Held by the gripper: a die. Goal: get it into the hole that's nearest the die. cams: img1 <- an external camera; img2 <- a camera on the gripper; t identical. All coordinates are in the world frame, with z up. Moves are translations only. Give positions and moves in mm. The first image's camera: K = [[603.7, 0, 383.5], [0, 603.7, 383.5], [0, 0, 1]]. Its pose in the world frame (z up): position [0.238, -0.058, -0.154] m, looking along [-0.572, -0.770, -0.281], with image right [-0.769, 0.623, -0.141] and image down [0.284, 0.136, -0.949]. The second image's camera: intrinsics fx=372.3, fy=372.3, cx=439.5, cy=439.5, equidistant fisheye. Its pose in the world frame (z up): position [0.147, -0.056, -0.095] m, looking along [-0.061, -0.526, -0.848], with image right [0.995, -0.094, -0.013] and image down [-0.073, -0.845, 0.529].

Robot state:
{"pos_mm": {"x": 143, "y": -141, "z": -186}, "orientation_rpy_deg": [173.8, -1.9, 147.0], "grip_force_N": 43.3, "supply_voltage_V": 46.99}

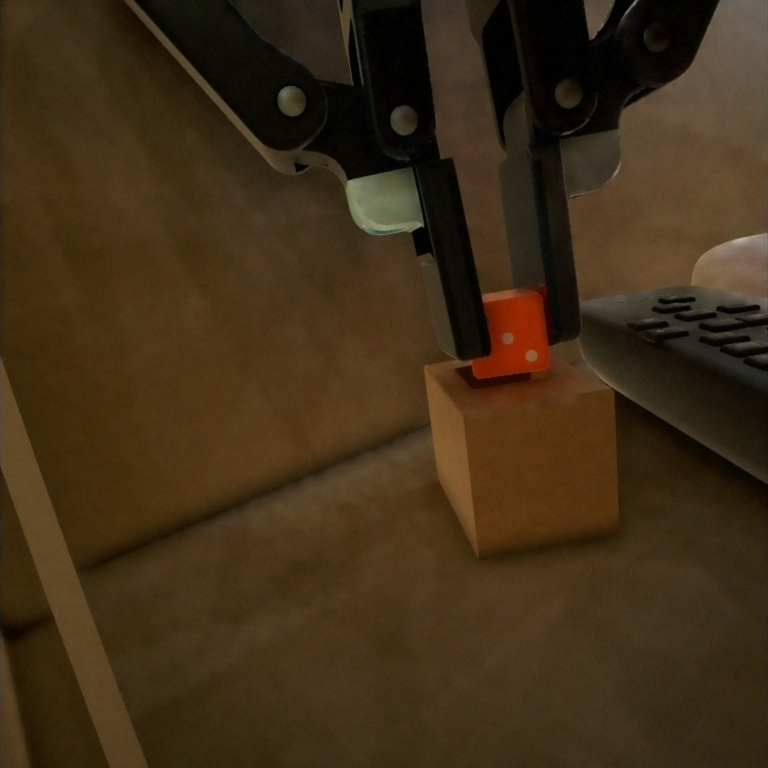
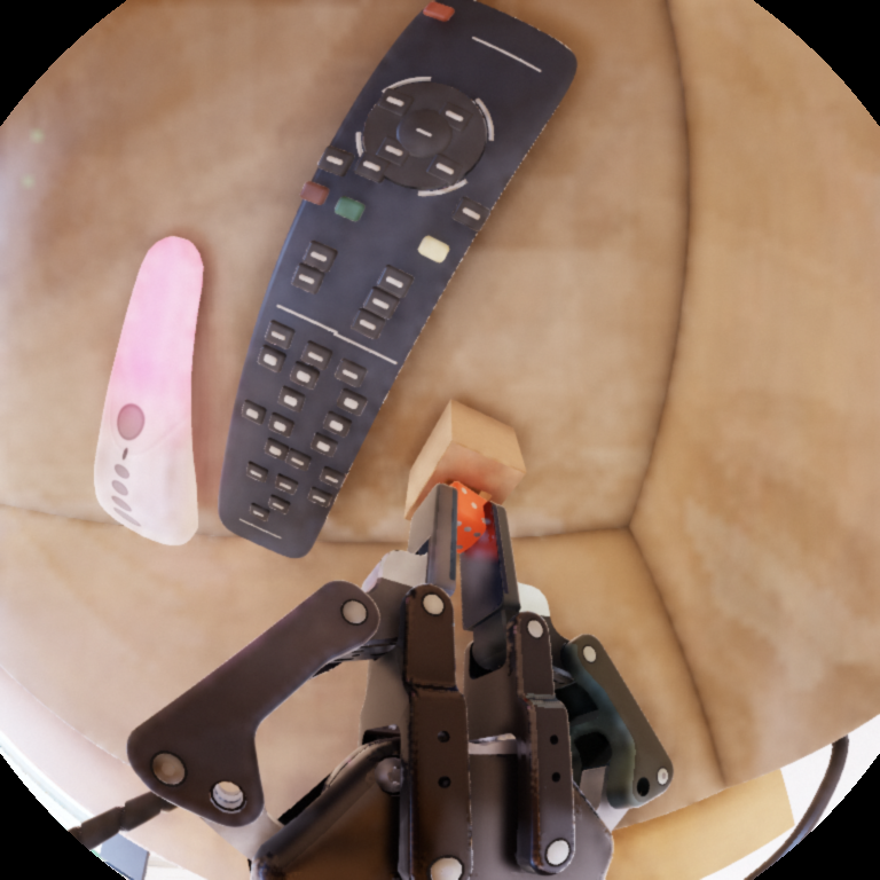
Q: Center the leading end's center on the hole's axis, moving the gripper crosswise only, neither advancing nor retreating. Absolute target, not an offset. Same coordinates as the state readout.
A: {"x": 143, "y": -143, "z": -186}

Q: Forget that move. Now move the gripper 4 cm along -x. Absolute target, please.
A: {"x": 103, "y": -141, "z": -186}
